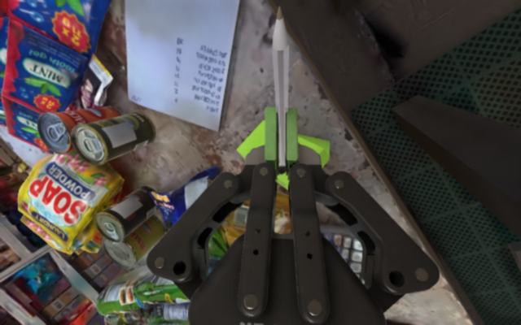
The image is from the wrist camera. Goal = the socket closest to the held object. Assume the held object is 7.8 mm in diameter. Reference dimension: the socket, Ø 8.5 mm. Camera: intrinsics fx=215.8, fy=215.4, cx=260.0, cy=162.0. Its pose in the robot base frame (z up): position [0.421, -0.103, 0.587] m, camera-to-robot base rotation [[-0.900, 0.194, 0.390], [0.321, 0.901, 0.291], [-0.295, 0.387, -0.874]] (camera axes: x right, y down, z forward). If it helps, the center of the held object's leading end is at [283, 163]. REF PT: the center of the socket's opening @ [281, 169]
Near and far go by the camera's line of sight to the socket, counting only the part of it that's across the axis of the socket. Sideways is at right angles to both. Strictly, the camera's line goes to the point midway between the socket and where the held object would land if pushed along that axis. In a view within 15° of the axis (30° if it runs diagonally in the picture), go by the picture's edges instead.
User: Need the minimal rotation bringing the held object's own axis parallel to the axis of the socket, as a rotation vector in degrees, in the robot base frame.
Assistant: [10, 11, 16]
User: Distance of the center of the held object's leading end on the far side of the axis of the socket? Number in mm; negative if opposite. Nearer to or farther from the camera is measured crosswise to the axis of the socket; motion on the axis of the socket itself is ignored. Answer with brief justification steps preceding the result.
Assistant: Leading end at [283, 163], socket at [281, 169]
Gap along the axis ≈ 1.3 mm
Pushed straight in, it lands at [283, 163]
Its miss has a component of 3.8 px farther from the camera
Scale that way ≈ 0.84 px/mm
Offset = 3.8 / 0.84 = 4.5 mm
Answer: 4.5
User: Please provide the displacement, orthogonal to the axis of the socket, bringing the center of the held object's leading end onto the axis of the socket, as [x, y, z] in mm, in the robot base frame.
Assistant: [1.9, 3.5, 5.1]
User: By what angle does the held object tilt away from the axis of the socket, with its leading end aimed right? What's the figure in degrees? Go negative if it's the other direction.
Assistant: -12
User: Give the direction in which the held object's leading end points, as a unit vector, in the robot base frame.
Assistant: [0.34, 0.66, -0.67]
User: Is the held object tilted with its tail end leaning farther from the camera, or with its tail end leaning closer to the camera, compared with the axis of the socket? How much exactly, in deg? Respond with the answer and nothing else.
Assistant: closer, 19 degrees
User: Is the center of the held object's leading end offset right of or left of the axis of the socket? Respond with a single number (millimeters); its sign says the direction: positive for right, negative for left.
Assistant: 4.7
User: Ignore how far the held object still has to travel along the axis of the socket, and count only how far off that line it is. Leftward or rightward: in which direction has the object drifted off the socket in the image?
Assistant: Rightward
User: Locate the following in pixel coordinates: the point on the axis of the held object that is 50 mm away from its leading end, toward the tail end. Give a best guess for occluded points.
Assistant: [282, 136]
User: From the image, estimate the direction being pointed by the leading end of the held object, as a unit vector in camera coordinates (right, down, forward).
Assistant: [0.11, 0.40, 0.91]
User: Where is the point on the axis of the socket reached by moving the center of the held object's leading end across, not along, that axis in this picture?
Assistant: [281, 169]
